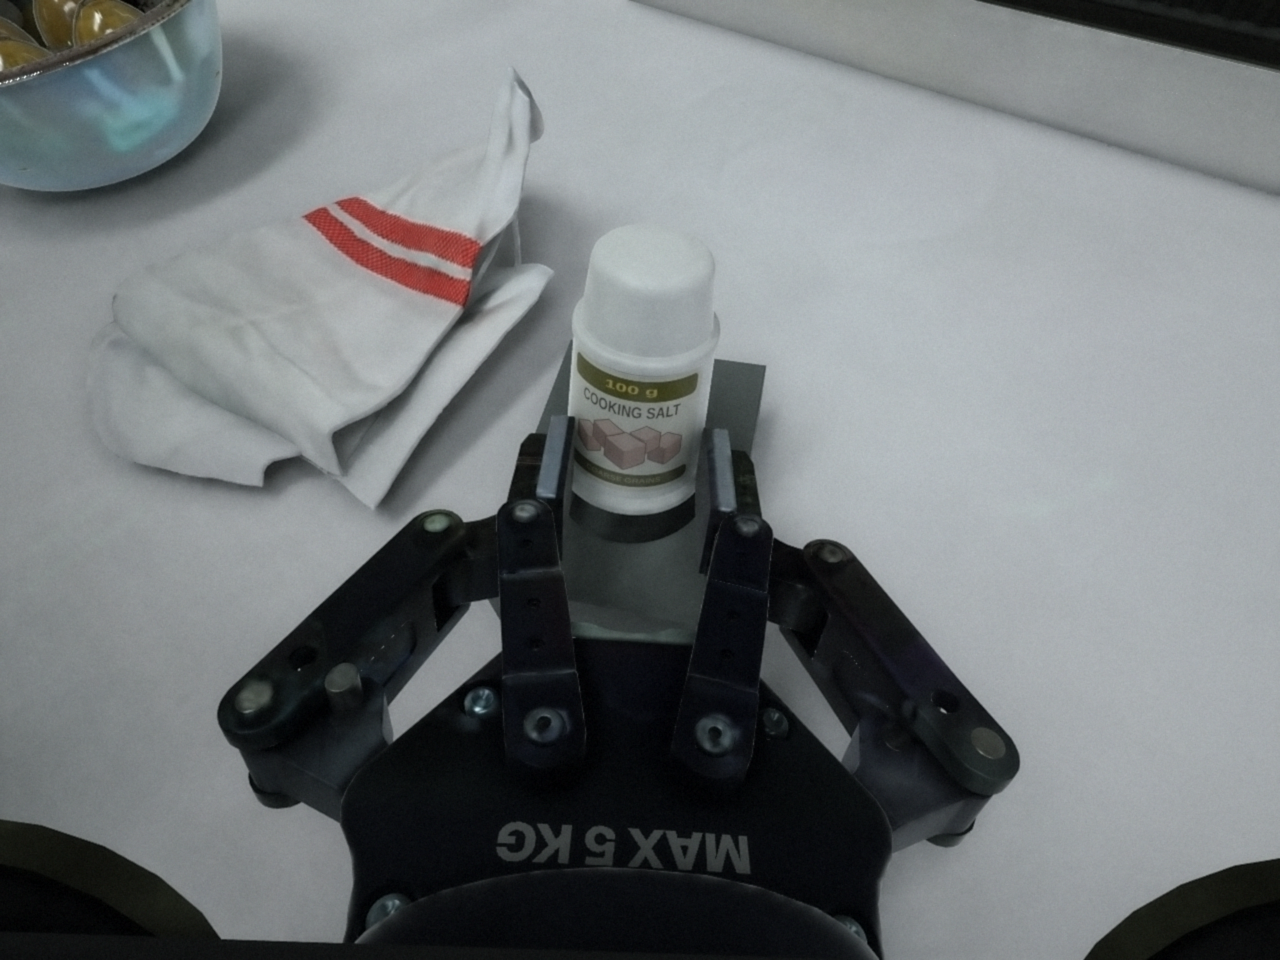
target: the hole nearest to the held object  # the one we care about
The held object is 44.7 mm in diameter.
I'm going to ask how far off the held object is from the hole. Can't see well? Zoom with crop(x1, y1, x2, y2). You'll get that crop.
crop(230, 40, 780, 590)
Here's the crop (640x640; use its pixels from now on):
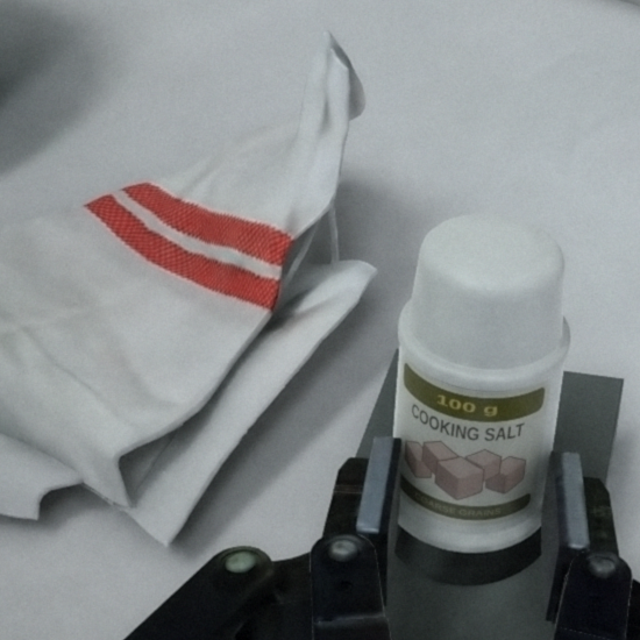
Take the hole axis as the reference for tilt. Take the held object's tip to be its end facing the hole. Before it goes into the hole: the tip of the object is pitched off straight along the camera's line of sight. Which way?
Toward the lens
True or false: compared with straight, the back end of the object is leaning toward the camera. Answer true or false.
false
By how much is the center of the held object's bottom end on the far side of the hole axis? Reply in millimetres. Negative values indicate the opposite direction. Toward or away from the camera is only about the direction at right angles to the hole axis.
-0.4
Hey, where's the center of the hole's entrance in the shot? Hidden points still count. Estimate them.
[470, 505]
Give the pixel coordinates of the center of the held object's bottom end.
[467, 489]
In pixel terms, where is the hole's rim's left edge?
[380, 515]
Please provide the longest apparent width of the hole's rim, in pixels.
181 px
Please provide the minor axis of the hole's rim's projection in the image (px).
150 px
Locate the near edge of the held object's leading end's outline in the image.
[477, 555]
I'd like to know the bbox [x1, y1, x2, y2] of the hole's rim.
[380, 434, 560, 585]
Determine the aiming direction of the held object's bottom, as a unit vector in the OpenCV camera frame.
[-0.08, 0.68, 0.73]
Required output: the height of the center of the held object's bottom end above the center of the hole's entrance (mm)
8.6 mm
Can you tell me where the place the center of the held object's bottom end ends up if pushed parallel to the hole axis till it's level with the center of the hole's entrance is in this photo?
[469, 507]
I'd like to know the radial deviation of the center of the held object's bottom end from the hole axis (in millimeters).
0.5 mm
